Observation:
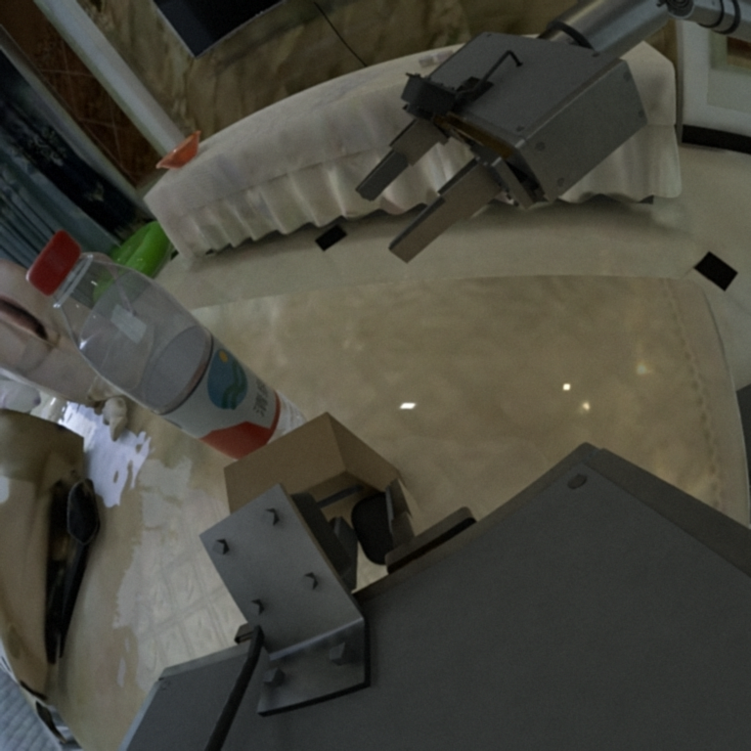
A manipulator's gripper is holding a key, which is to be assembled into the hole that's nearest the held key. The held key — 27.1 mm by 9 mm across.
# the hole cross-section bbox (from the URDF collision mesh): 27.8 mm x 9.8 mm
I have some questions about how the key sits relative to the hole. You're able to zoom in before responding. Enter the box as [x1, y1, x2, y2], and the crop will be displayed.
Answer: [300, 390, 500, 590]
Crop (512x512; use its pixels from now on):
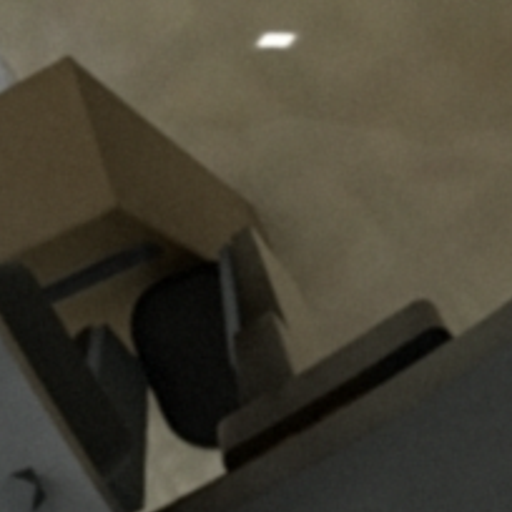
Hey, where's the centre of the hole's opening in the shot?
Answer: [77, 282]
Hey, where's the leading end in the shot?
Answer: [178, 273]
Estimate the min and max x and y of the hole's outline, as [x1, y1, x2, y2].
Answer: [11, 250, 145, 311]
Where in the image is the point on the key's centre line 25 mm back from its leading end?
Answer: [228, 386]
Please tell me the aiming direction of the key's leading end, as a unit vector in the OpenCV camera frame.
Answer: [-0.37, -0.70, 0.61]
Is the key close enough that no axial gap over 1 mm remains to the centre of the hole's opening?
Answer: yes
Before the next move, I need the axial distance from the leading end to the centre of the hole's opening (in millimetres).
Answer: 0.6 mm
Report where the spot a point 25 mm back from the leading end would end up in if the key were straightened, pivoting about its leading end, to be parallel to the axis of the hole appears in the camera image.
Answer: [221, 389]
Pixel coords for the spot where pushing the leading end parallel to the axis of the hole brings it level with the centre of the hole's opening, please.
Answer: [177, 271]
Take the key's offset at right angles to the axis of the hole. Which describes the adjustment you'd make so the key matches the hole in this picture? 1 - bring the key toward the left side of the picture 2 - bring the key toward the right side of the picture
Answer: 1
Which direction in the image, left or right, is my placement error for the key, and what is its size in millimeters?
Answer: Right, 18.7 mm
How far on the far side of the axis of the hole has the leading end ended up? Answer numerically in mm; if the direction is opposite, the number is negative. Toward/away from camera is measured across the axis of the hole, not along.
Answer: +10.7
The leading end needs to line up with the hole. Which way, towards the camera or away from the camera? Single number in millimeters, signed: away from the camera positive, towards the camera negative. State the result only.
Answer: -10.7
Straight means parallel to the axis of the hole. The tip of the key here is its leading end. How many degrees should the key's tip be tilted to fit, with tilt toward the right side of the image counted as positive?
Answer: 3°
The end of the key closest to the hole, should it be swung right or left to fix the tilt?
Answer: It should be swung right.
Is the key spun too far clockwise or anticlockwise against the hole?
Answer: clockwise
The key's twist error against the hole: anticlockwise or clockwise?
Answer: The twist error is clockwise.
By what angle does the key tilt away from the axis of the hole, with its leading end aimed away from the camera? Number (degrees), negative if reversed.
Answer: +2
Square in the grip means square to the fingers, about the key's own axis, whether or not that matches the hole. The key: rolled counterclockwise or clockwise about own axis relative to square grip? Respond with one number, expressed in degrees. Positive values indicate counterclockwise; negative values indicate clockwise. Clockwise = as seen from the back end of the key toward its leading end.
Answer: -12
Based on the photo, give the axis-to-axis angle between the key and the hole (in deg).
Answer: 4 degrees
